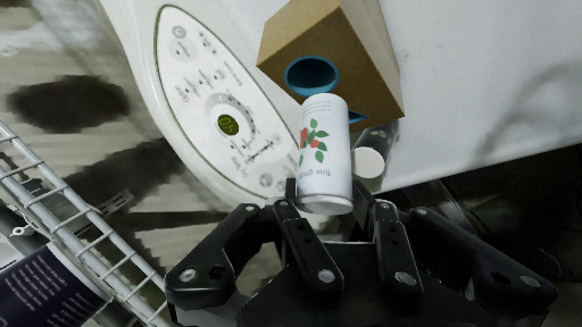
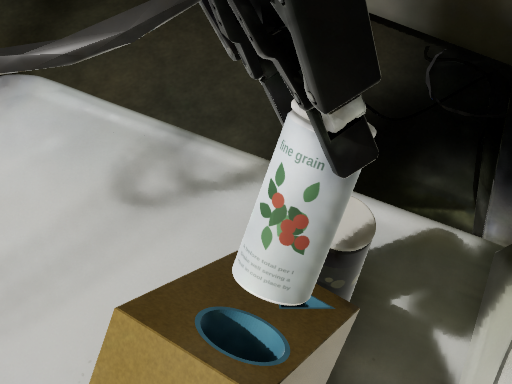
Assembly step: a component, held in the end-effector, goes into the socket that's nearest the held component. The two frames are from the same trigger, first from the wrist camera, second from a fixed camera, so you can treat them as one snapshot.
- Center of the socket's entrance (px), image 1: [311, 79]
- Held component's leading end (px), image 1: [324, 108]
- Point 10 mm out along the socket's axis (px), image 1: [310, 87]
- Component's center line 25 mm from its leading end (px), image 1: [323, 131]
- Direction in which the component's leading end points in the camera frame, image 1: [0.08, -0.91, 0.41]
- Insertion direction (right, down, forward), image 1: [0.09, -0.91, 0.41]
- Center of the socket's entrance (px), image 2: [242, 334]
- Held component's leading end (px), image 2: [269, 285]
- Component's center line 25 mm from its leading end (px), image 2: [287, 241]
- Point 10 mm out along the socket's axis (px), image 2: [249, 317]
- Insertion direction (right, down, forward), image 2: [-0.34, 0.89, 0.30]
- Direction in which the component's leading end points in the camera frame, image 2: [-0.34, 0.89, 0.30]
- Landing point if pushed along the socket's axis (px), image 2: [255, 320]
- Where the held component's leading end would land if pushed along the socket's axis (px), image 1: [324, 90]
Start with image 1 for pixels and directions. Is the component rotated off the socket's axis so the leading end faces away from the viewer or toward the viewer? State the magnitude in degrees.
0°
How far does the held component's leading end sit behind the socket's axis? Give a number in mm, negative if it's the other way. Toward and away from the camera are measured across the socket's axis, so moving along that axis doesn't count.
+13.6
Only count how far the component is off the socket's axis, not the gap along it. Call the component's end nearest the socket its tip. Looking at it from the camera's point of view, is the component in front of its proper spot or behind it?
behind
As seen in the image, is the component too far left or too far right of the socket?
Too far right
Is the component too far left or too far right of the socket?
right
